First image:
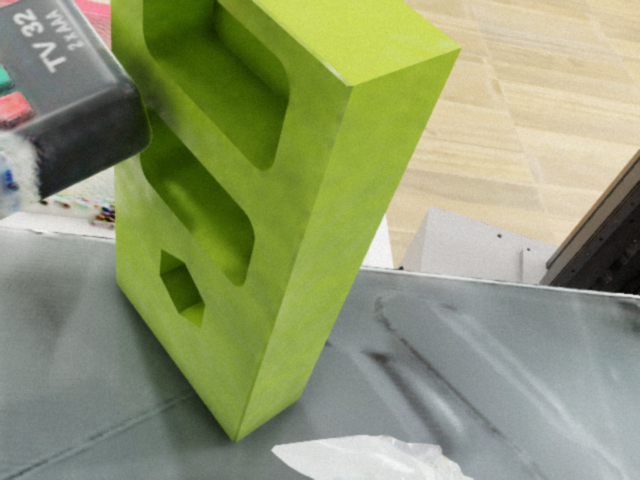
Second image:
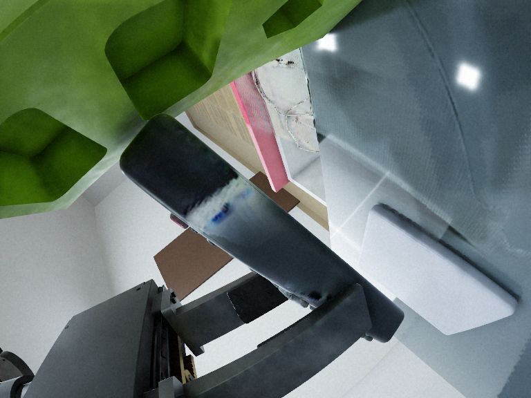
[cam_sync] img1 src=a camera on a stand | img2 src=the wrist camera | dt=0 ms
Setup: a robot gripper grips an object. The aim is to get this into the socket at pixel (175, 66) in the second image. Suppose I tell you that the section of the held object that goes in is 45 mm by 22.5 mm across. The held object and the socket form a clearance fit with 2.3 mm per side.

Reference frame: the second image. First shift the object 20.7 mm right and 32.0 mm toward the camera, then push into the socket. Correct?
No. Swing the object's rear end 14° left and 5° toward the camera, pivoting on its leading end. Then make that move, and slide it straight in.

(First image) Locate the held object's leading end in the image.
(112,63)

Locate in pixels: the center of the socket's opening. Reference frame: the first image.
(191,196)

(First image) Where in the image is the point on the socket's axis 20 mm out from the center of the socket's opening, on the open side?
(119,225)

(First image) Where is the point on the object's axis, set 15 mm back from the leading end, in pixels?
(55,88)

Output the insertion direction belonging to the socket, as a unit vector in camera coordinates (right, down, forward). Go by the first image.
[0.74, -0.39, 0.55]

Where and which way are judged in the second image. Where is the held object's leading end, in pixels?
(143,144)

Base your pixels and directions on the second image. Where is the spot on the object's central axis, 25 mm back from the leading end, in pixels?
(195,186)

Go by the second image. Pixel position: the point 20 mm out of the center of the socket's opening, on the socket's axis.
(221,127)

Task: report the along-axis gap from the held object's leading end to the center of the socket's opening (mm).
3.1

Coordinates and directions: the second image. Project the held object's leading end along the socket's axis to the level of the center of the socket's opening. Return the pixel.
(139,138)

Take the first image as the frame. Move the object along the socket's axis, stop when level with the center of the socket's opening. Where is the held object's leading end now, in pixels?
(123,61)

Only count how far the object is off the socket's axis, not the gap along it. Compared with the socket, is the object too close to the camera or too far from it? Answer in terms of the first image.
Too far

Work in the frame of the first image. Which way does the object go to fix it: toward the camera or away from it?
Toward the camera, 9.9 mm.
